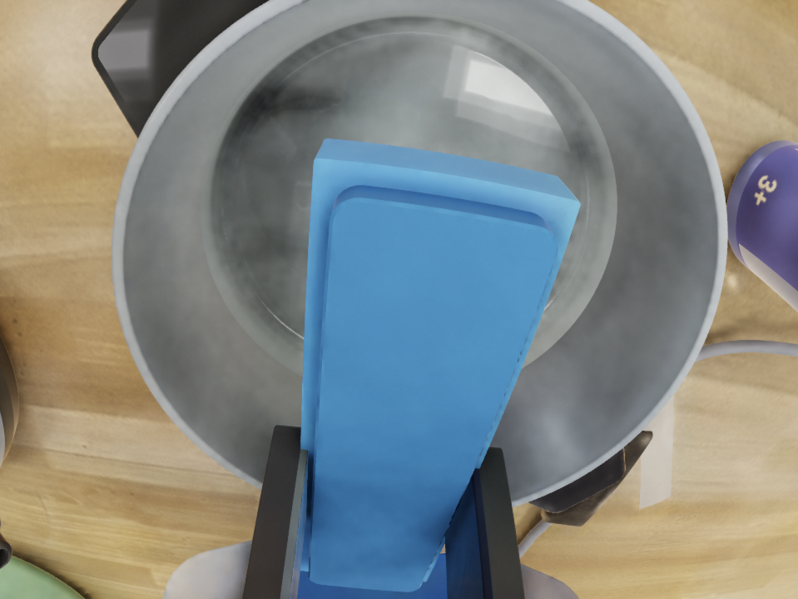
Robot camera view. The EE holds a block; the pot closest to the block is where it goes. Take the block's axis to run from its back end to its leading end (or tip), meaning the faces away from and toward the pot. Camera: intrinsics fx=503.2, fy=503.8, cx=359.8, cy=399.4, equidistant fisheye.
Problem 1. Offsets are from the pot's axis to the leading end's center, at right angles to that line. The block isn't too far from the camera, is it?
Yes, it is.

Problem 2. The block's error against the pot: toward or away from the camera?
Away
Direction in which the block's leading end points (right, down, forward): [0.05, -0.69, 0.72]
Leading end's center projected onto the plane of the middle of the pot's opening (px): [390, 378]
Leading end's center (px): [393, 413]
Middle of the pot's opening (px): [440, 320]
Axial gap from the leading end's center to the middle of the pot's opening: 10.5 mm

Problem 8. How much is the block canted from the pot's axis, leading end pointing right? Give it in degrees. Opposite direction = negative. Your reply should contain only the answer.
4
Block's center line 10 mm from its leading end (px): [393, 455]

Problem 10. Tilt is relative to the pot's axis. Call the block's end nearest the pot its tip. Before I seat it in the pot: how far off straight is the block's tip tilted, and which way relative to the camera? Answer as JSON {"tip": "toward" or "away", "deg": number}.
{"tip": "toward", "deg": 3}

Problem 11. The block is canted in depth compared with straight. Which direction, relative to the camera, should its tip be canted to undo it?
Away from the camera
